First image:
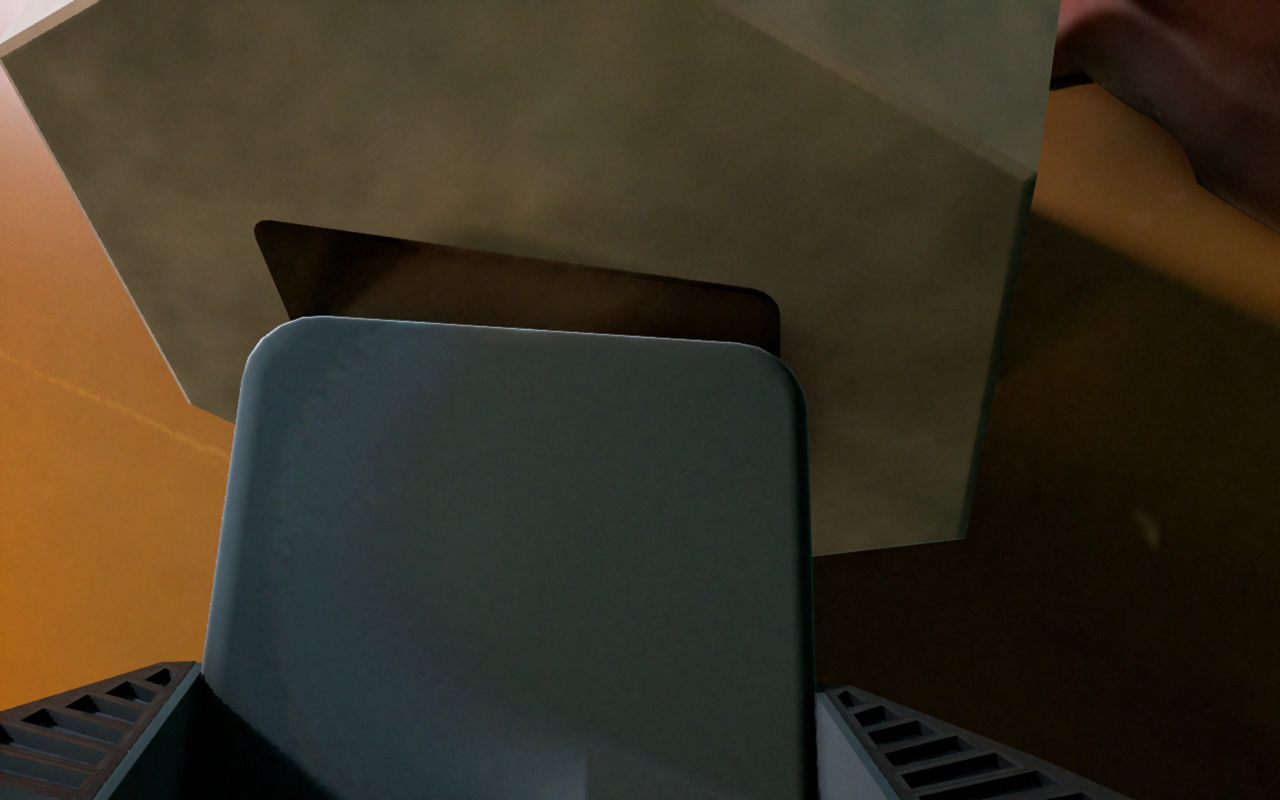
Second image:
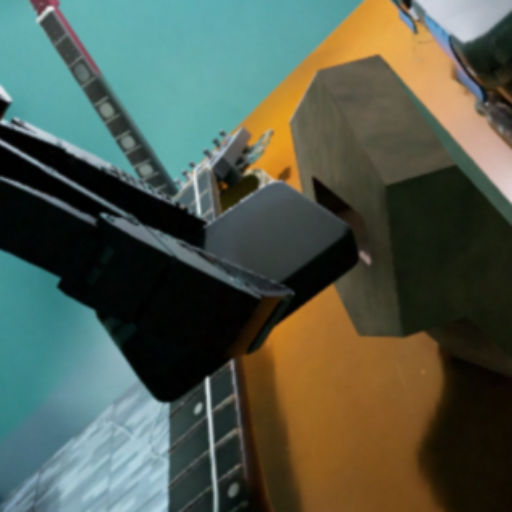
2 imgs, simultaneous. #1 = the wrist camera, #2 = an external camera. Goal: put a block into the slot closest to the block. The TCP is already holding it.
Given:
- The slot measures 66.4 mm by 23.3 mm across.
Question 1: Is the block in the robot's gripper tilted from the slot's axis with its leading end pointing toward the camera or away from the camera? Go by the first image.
Toward

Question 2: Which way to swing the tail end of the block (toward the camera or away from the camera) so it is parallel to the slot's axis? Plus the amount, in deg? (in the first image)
Toward, 9°

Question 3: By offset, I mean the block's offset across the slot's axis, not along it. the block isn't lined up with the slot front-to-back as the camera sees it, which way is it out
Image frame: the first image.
forward, toward the camera

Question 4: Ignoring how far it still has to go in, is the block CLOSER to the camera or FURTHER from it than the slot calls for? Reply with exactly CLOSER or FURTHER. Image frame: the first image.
CLOSER

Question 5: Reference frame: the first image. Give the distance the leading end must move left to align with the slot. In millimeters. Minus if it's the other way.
3.3

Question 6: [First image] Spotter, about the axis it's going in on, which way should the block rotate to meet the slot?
Counterclockwise

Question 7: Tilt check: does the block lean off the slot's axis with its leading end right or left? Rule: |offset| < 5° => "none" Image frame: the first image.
Left

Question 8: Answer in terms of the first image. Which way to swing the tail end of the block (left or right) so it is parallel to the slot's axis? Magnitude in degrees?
Left, 17°
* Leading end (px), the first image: [531, 355]
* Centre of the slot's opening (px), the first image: [516, 317]
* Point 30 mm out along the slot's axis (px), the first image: [435, 518]
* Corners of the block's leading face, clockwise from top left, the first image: [279, 305], [781, 338], [752, 398], [297, 370]
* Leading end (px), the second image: [320, 214]
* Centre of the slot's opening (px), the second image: [338, 217]
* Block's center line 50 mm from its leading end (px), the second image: [230, 279]
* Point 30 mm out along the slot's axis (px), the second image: [277, 235]
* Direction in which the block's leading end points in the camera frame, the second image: [0.79, -0.58, 0.22]
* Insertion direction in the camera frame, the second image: [0.94, -0.29, 0.16]
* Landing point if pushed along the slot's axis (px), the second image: [341, 208]
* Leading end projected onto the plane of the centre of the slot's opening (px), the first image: [557, 288]

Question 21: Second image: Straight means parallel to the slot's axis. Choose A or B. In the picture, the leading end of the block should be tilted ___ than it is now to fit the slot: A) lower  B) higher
A

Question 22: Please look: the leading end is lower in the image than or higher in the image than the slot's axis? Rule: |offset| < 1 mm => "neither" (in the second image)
Higher
